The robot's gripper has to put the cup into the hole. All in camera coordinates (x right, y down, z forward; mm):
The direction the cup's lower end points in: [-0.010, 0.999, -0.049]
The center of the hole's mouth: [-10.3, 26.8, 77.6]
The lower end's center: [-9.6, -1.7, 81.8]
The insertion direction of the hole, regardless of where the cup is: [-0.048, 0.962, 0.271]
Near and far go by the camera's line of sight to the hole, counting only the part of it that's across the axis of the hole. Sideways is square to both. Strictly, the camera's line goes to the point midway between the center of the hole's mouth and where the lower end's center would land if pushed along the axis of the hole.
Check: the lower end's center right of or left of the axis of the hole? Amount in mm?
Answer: 0.7 mm right

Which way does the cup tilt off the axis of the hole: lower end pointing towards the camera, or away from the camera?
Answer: towards

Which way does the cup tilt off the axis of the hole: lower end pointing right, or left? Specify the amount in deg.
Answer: 0°

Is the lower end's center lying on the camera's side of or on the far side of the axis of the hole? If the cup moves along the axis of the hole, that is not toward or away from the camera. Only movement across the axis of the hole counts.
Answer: far side
